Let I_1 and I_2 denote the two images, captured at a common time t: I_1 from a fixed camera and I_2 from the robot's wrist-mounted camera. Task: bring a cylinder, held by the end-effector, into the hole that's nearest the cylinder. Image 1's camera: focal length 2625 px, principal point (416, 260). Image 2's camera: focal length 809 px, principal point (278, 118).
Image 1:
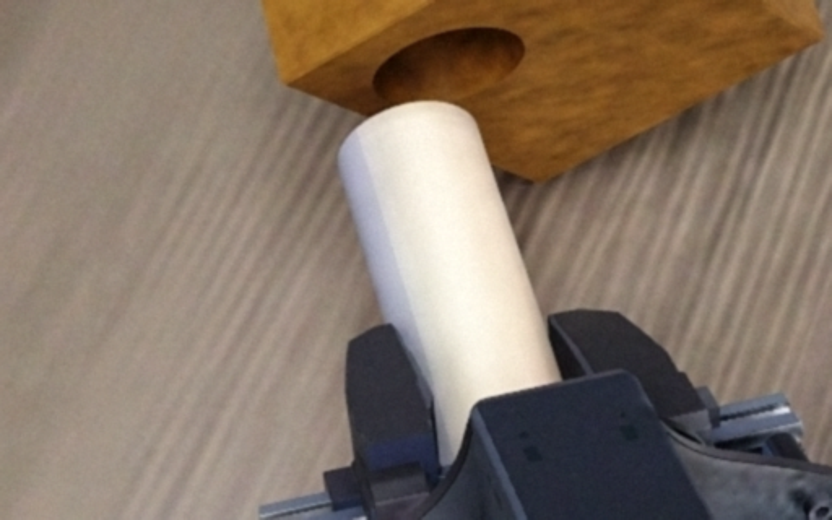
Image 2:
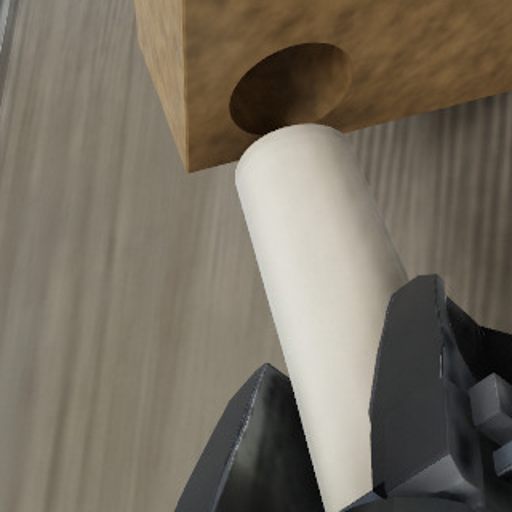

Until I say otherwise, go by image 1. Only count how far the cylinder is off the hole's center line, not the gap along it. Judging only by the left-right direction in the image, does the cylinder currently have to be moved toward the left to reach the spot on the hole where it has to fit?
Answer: No
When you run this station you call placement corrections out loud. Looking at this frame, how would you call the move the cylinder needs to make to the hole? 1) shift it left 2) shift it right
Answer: 2
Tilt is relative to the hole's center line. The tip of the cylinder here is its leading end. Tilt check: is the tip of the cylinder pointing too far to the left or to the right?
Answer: left
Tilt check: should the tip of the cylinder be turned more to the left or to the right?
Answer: right
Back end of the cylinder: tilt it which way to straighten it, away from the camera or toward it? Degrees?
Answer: Away from the camera, 9.4°
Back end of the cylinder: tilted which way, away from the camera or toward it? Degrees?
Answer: Toward the camera, 9.4°
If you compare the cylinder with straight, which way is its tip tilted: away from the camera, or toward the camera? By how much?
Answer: Away from the camera, 9.4 degrees
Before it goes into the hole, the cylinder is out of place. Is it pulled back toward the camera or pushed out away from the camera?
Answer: Pushed out
